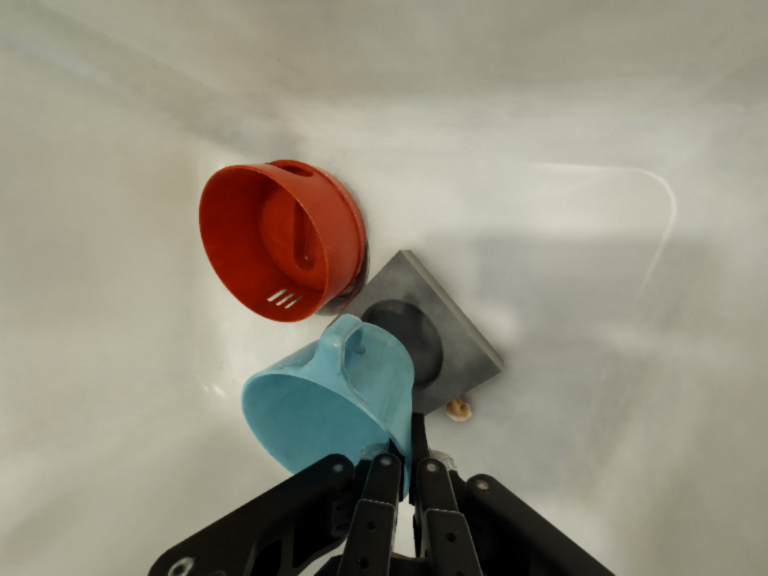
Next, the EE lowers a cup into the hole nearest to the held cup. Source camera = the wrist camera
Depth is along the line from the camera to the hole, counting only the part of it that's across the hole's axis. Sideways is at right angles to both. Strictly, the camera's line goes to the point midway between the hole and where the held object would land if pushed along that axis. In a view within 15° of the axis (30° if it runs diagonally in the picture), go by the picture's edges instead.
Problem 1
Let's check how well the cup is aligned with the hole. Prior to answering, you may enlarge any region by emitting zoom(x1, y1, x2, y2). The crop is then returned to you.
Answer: zoom(240, 250, 480, 490)
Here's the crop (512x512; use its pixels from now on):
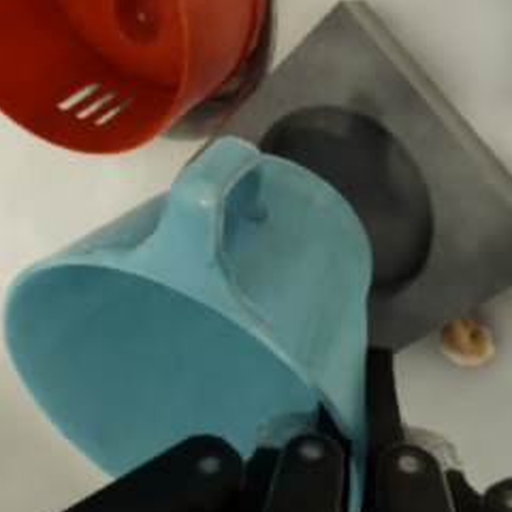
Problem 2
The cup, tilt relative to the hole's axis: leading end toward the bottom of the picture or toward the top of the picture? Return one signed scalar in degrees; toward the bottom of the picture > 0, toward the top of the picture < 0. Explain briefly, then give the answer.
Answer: Leading end at (274, 234)
50 mm back along its center line: (199, 362)
If it were straight, that would be at (169, 305)
The difference has a component of 64.9 px toward the bottom of the picture
At about 3.98 px/mm, that's 64.9 / 3.98 = 16.3 mm
Its tail end leans asin(16.3 / 50) = 19° that way, so its leading end points toward the top of the picture
=> -19
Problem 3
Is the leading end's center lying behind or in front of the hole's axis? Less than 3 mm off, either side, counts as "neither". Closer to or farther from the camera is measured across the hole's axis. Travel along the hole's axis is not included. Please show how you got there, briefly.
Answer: Leading end at (274, 234), hole at (332, 207)
Gap along the axis ≈ 20.1 mm
Pushed straight in, it lands at (304, 214)
Its miss has a component of 26.6 px away from the viewer
Scale that way ≈ 2.28 px/mm
Offset = 26.6 / 2.28 = 11.7 mm
=> behind
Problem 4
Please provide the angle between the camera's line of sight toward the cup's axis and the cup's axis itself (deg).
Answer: 49 deg
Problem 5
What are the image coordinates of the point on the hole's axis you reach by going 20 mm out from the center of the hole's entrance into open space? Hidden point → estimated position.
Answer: (303, 227)
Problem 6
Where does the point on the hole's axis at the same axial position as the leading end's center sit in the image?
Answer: (303, 227)
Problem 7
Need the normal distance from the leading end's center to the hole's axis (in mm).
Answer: 12.1 mm
